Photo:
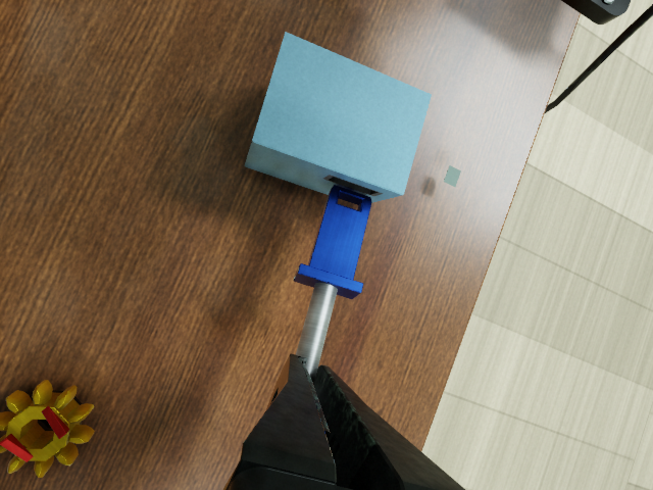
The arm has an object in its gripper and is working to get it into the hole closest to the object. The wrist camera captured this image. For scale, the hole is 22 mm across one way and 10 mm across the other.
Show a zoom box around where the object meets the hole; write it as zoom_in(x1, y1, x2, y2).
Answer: zoom_in(240, 110, 450, 320)
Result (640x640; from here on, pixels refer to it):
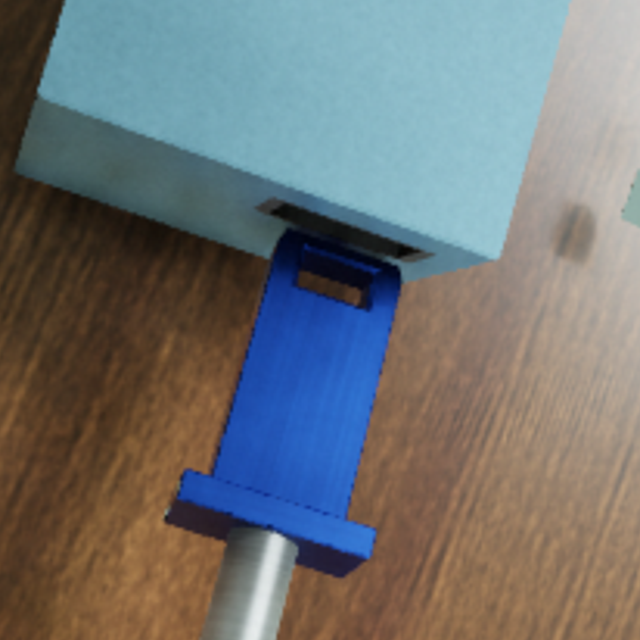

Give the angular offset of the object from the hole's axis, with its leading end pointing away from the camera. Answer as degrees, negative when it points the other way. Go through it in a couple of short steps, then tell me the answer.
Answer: If it were straight, the object would be seen about 79° from end-on
It's seen about 60° from end-on
Its back end leans 79 - 60 = 19° closer to the camera, so its leading end points farther from the camera
=> +19

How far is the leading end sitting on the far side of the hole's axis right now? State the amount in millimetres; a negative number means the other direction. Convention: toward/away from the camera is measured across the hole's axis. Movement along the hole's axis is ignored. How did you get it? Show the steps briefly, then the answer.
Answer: Leading end at (338, 255), hole at (343, 231)
Gap along the axis ≈ 2.2 mm
Pushed straight in, it lands at (342, 241)
Its miss has a component of 9.6 px farther from the camera
Scale that way ≈ 1.4 px/mm
Offset = 9.6 / 1.4 = 6.9 mm
=> +6.9

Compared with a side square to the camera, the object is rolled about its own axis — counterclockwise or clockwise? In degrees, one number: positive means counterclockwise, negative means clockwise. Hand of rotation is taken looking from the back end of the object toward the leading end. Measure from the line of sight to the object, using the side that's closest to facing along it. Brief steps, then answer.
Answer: Across its leading end, its midline runs from (280, 235) to (396, 274)
Square to the camera, that would run from (279, 239) to (398, 270)
So it's rolled about 8° clockwise
=> -8

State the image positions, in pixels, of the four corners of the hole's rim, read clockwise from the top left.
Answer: (267, 212), (284, 202), (422, 251), (398, 258)

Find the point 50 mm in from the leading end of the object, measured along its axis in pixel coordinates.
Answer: (258, 559)

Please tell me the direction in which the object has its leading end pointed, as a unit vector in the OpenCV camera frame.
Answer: [0.25, -0.89, 0.37]
